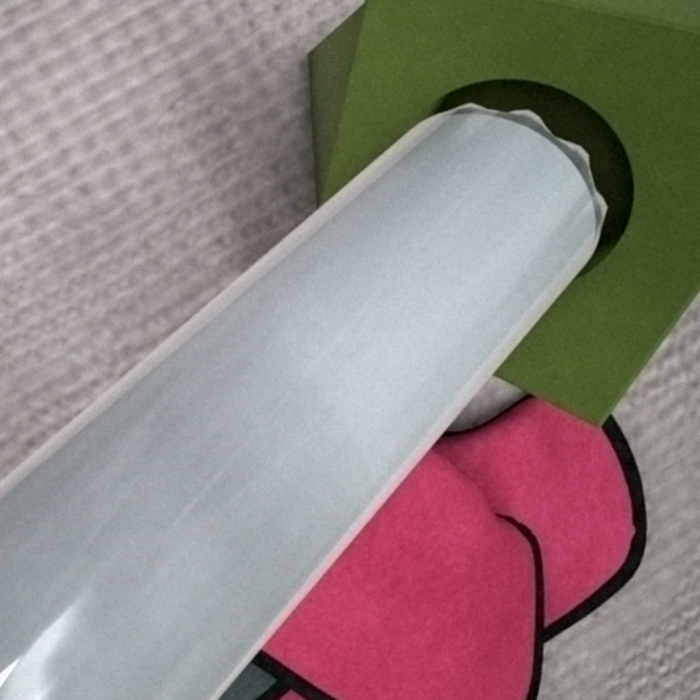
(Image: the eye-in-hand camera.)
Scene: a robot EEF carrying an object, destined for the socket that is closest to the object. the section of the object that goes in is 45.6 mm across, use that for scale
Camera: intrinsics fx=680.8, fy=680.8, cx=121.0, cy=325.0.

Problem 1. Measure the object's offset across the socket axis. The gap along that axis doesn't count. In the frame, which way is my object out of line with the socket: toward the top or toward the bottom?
top
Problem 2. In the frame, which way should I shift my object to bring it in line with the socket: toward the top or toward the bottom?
bottom
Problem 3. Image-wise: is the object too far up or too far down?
Too far up
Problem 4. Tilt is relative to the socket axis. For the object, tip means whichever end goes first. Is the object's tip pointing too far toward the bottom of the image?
No
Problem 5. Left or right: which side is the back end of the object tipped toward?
Left
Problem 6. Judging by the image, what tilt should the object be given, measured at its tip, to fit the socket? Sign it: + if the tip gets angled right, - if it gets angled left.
-2.8°
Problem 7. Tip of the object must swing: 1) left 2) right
1
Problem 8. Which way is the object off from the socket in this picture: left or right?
right
